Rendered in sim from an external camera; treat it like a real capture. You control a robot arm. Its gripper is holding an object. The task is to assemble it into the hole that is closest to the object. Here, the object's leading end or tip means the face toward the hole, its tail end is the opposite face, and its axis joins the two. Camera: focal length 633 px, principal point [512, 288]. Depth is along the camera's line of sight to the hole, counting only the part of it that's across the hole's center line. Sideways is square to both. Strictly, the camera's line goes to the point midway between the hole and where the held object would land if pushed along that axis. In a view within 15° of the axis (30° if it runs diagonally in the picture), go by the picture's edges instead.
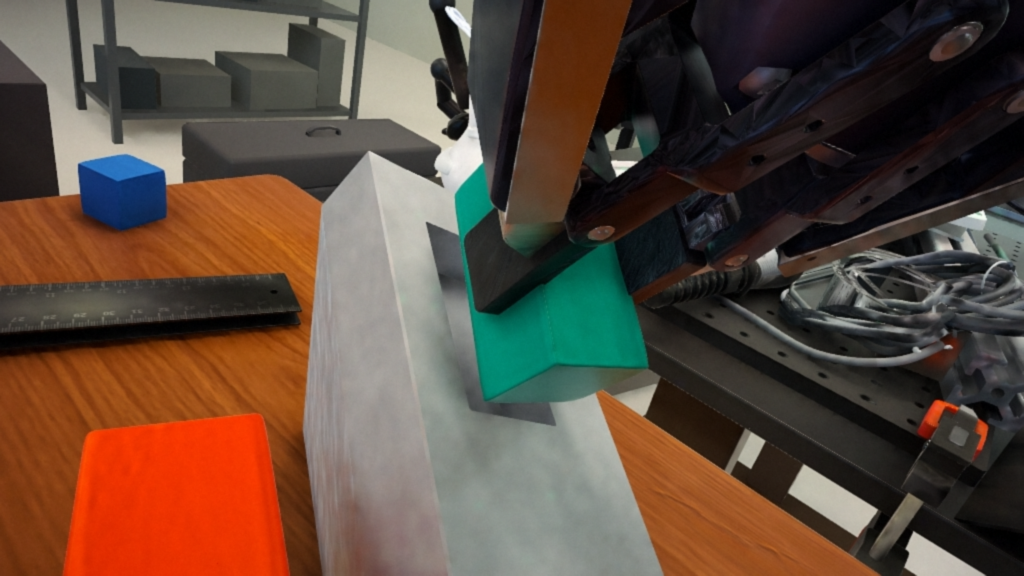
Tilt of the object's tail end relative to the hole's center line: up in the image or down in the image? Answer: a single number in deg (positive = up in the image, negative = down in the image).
-2
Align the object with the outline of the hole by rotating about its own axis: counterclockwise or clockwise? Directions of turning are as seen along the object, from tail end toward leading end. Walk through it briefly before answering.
Across its leading end, its midline runs from [494, 201] to [530, 403]
Matched to the hole, that would run from [500, 203] to [523, 403]
So it's rolled about 4° counterclockwise
Answer: Clockwise
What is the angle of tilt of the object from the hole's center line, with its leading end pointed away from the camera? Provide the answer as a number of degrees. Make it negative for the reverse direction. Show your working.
If it were straight, the object would be seen about 61° from end-on
It's seen about 43° from end-on
Its tail end leans 61 - 43 = 18° closer to the camera, so its leading end points farther from the camera
Answer: 18
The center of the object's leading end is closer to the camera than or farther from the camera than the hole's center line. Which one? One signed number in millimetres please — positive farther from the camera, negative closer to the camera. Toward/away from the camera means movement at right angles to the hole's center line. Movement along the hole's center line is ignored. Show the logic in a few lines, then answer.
Leading end at [511, 295], hole at [487, 319]
Gap along the axis ≈ 12.2 mm
Pushed straight in, it lands at [481, 320]
Its miss has a component of 5.5 px closer to the camera
Scale that way ≈ 1.88 px/mm
Offset = 5.5 / 1.88 = 2.9 mm
Answer: -2.9
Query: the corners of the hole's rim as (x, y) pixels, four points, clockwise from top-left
[424, 220], [500, 253], [556, 426], [469, 410]
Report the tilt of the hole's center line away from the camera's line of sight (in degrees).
58 deg
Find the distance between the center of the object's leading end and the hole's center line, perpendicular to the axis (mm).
3.0 mm
